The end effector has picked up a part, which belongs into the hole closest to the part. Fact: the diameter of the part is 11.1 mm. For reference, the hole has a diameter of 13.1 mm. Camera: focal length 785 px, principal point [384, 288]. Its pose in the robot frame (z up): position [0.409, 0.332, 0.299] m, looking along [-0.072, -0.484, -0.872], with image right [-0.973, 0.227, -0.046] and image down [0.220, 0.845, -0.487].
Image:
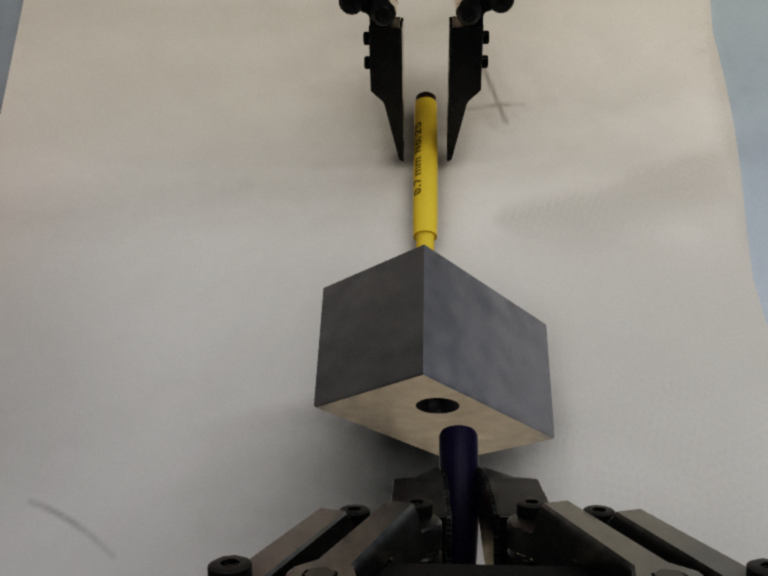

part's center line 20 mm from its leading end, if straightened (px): [459, 502]
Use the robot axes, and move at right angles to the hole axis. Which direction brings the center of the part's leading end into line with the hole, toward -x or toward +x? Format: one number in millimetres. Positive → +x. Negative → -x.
+6
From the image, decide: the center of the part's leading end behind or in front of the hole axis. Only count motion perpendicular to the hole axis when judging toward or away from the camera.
in front
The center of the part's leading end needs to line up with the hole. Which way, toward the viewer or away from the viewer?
away
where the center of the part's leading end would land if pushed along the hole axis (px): [458, 401]
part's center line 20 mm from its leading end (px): [459, 499]
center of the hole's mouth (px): [437, 405]
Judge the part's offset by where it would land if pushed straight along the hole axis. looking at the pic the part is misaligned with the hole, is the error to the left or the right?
to the right
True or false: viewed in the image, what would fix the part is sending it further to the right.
False
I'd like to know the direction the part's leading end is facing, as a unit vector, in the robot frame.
[-0.26, -0.96, -0.13]
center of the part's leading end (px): [458, 433]
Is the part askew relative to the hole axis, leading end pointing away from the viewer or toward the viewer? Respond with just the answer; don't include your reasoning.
away
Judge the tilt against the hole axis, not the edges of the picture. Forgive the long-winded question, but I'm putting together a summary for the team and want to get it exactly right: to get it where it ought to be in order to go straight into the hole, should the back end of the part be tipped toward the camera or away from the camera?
Away
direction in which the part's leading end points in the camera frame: [0.04, -0.80, 0.60]
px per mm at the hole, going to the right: 3.3
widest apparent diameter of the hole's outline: 44 px
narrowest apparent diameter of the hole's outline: 15 px
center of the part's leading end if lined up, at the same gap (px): [437, 437]
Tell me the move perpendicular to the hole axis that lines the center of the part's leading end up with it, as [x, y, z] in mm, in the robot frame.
[5.8, -1.6, -3.9]
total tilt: 8 deg
